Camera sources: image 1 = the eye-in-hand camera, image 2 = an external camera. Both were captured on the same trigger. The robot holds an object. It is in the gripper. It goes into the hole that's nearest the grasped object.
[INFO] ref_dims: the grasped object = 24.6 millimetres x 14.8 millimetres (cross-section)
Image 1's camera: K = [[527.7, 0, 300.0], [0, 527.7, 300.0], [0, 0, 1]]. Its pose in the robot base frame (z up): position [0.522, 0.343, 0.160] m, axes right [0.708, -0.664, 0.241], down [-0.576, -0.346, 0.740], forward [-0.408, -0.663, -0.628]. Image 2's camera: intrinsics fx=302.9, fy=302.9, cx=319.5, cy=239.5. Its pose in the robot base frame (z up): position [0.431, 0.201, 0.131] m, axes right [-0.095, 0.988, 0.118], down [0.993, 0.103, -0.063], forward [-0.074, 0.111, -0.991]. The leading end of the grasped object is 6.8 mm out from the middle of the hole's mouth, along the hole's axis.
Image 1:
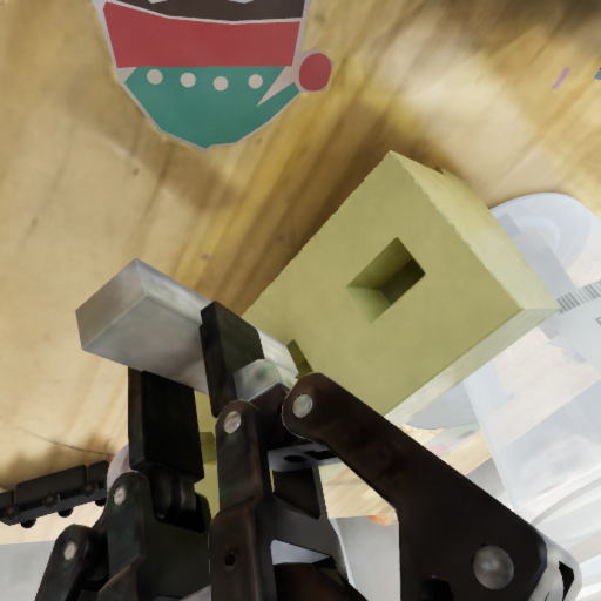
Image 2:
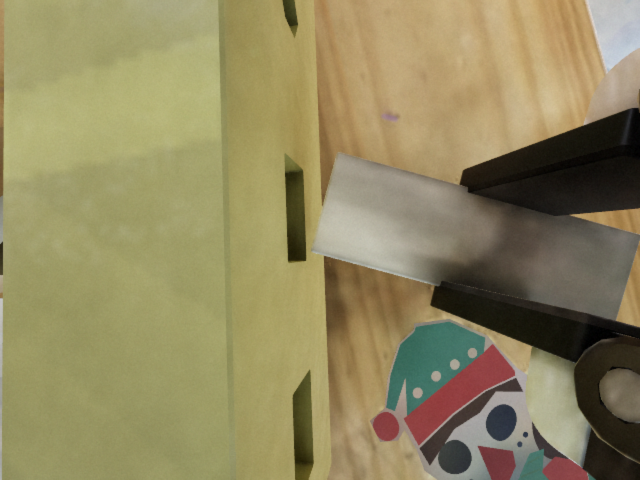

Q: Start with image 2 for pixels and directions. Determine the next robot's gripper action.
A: Swing the object's back end 19° toward the top of the picture and 11° toward the viewer, pivoting on its leading end. Shift the object 1.4 mm toward the bottom of the picture and 1.7 mm toward the viewer. Then guide it straight in.
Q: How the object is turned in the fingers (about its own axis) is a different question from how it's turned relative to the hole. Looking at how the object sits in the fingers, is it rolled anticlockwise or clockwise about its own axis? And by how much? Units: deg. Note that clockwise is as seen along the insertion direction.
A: Anticlockwise, 4°
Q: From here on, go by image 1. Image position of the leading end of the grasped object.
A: (267, 376)
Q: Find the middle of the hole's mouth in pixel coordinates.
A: (283, 375)
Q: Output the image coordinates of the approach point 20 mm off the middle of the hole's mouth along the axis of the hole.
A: (246, 381)
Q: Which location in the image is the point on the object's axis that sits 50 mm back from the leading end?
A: (174, 333)
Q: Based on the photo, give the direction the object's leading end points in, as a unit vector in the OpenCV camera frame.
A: [0.51, 0.37, 0.77]
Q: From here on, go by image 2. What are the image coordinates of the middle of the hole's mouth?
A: (296, 211)
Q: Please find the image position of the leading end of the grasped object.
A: (323, 204)
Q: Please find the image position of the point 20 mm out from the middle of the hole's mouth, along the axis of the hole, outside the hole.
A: (374, 206)
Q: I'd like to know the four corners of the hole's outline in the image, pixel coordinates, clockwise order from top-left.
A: (284, 151), (303, 169), (306, 260), (287, 263)
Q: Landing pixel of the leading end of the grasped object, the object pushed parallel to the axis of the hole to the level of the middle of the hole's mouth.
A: (297, 206)
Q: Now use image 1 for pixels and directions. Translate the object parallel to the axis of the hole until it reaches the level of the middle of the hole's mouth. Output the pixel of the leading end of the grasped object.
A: (279, 374)
